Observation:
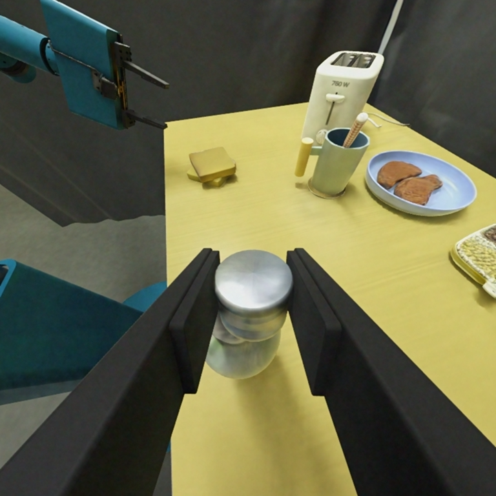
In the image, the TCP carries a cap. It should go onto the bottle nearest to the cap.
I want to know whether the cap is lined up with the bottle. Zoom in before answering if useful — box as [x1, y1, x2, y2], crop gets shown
[180, 220, 360, 400]
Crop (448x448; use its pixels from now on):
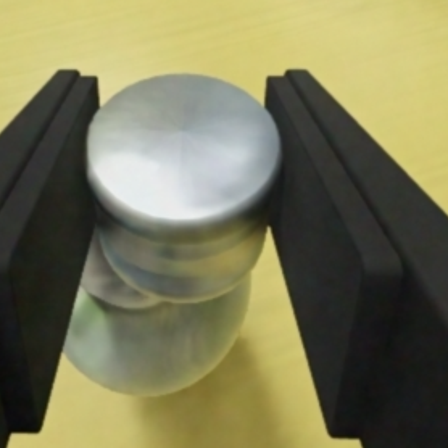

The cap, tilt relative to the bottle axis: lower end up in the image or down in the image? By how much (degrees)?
20° down

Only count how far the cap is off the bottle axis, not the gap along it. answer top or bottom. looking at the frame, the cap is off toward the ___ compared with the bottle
bottom

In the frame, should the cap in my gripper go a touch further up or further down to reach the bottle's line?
up
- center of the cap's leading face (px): (182, 220)
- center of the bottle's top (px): (126, 222)
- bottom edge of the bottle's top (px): (122, 302)
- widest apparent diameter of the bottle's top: 148 px
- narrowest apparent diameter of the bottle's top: 137 px
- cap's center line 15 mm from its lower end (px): (182, 164)
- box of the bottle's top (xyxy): [56, 156, 196, 300]
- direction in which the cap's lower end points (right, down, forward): [0.02, 0.79, 0.61]
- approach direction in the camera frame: [0.02, 0.53, 0.85]
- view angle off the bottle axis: 14°

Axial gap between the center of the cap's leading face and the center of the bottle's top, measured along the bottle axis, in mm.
Can't tell exactly from nearly end-on: probably 1 to 12 mm. A look from the side would settle it.
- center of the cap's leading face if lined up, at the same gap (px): (121, 212)
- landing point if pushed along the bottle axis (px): (181, 229)
